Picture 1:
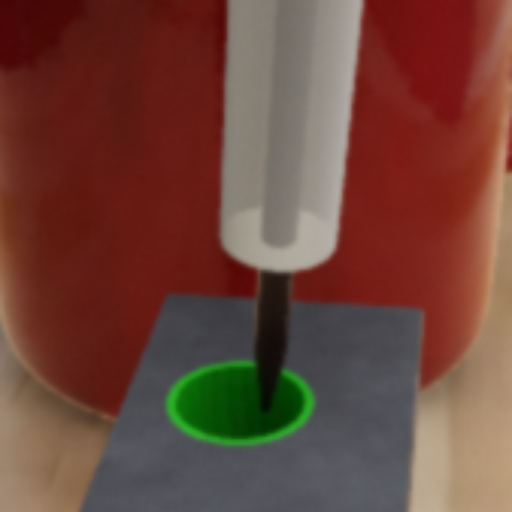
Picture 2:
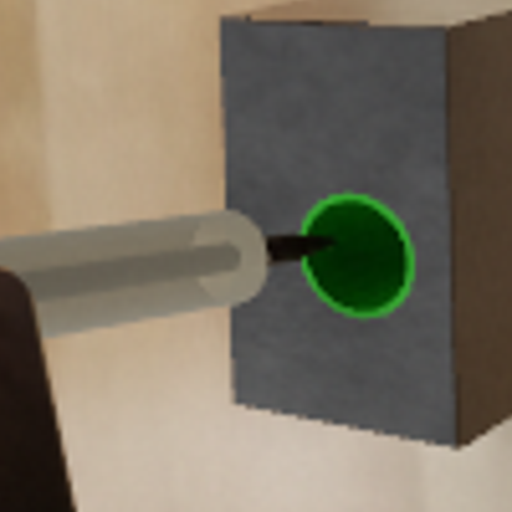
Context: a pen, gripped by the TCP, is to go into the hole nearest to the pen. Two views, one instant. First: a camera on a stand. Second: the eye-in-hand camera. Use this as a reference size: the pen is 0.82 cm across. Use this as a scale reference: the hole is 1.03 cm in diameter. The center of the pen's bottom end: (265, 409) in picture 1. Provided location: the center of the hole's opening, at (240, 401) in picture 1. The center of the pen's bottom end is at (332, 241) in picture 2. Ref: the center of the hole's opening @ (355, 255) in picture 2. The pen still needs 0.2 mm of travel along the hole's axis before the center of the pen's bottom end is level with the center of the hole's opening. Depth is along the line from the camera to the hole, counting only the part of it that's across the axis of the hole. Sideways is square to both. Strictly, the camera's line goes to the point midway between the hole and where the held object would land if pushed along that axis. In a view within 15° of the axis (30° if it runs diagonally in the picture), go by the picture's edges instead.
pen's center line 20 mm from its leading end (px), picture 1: (282, 188)
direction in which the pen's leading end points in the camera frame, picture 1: [-0.05, 0.74, 0.67]
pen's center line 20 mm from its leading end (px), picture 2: (200, 261)
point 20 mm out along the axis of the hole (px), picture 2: (241, 304)
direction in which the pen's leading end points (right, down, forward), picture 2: [0.74, 0.02, 0.68]
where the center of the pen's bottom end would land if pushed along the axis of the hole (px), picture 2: (333, 240)
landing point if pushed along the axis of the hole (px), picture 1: (265, 411)
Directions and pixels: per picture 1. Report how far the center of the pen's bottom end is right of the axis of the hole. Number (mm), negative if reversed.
2.0
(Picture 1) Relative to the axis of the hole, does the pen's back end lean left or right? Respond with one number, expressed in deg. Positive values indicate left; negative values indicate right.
-4
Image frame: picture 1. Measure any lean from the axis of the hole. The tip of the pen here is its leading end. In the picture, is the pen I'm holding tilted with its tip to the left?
Yes
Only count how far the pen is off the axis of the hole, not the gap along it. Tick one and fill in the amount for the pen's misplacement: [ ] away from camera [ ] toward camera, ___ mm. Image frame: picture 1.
Toward camera, 1.5 mm
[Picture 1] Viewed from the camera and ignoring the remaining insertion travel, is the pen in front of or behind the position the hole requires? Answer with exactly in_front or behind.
in_front
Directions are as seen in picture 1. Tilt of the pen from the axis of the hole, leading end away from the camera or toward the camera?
away
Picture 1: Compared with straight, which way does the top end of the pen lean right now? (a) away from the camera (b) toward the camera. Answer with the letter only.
b
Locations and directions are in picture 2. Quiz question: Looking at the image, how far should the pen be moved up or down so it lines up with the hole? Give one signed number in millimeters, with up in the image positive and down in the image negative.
-2.0 mm
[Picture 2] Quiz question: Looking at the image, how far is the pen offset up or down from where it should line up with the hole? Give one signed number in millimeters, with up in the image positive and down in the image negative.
+2.0 mm
